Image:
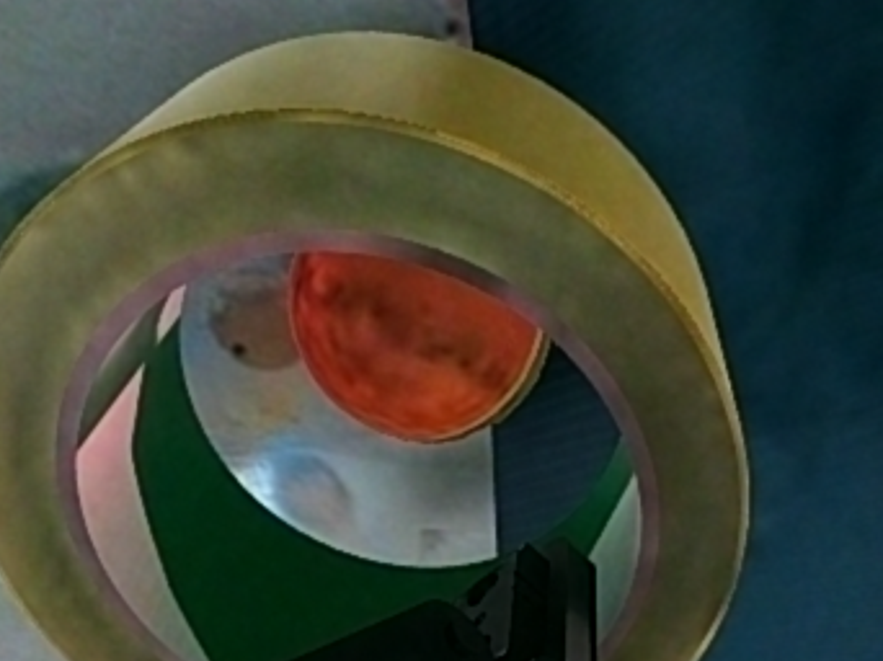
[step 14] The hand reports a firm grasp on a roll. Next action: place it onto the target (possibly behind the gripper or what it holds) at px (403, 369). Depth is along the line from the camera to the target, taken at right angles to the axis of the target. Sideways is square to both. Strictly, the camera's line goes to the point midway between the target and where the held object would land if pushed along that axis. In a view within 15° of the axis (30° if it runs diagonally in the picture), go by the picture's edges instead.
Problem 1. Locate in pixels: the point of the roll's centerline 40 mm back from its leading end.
[375, 502]

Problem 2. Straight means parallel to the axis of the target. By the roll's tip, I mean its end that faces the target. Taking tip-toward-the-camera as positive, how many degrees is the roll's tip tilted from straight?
-4 degrees

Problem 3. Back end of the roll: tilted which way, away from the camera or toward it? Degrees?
Toward the camera, 4°

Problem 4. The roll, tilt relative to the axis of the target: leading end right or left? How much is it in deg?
0 degrees

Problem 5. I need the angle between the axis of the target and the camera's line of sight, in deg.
30 degrees

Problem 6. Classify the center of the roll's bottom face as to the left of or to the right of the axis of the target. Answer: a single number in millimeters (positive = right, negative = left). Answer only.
1.6

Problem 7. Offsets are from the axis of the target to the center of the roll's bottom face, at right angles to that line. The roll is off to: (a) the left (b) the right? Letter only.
b

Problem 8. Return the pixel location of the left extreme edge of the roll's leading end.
[83, 265]

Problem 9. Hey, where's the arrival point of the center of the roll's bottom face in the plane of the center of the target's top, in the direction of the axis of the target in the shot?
[414, 364]

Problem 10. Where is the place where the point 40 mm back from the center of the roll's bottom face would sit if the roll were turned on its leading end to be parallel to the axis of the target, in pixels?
[368, 519]

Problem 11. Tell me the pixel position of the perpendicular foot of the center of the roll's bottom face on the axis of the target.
[397, 387]

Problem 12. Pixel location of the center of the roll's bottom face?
[409, 382]
